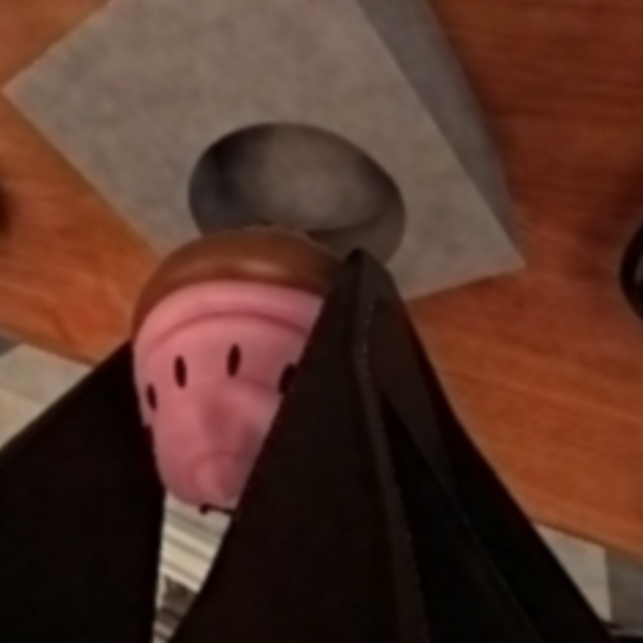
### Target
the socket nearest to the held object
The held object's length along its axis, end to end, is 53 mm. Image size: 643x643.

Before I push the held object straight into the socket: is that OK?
Not yet. Swing the held object's back end 10° away from the viewer, pivoting on its leading end. Move the held object 5.8 mm toward the viewer. Then slide it straight in.
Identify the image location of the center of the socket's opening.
(292, 215)
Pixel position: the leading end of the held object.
(278, 271)
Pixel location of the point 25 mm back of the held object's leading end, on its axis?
(259, 353)
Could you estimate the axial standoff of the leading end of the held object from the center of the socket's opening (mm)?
13.5 mm
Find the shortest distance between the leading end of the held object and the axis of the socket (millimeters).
5.8 mm
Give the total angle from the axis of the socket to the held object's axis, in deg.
10°
